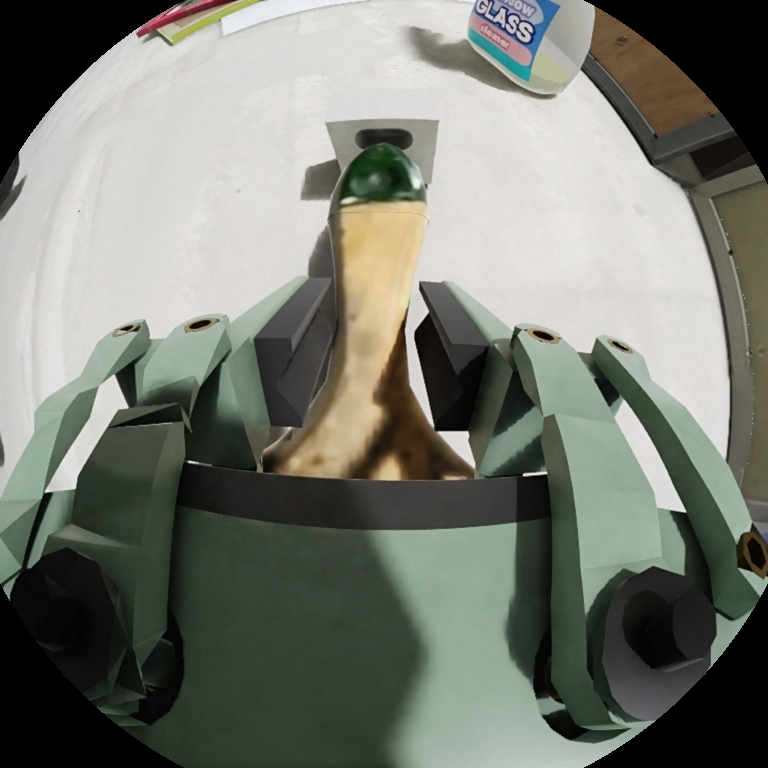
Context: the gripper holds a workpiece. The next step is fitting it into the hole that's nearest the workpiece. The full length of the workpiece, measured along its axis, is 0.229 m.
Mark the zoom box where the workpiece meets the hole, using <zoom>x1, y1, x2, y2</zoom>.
<zoom>270, 60, 540, 330</zoom>
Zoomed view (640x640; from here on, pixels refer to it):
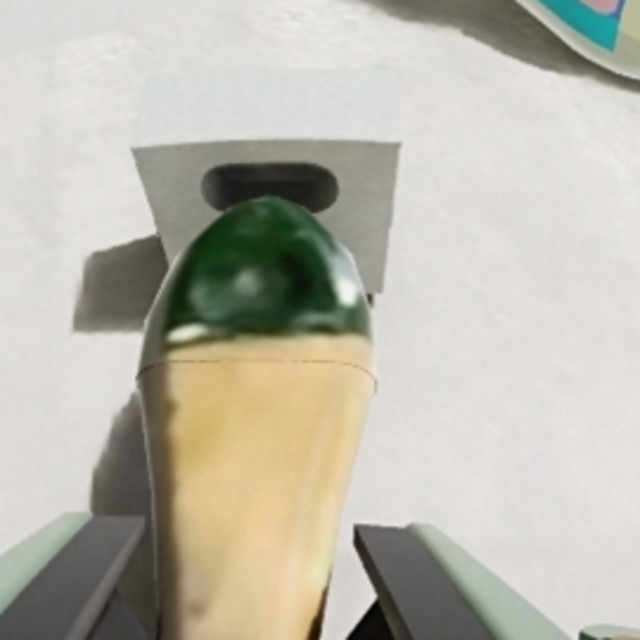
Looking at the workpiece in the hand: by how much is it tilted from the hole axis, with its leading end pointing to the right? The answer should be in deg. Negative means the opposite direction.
0
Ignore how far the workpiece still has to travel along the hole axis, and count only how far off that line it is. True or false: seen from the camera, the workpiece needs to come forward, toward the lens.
False
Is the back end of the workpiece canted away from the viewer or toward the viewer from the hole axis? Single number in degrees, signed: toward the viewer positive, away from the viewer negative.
1
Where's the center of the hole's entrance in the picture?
(269, 189)
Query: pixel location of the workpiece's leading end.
(269, 202)
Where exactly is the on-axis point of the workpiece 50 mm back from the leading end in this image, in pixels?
(251, 432)
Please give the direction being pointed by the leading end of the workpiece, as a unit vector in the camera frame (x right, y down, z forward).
[0.05, -1.00, -0.01]
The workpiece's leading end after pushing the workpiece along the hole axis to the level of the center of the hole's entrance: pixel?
(271, 180)
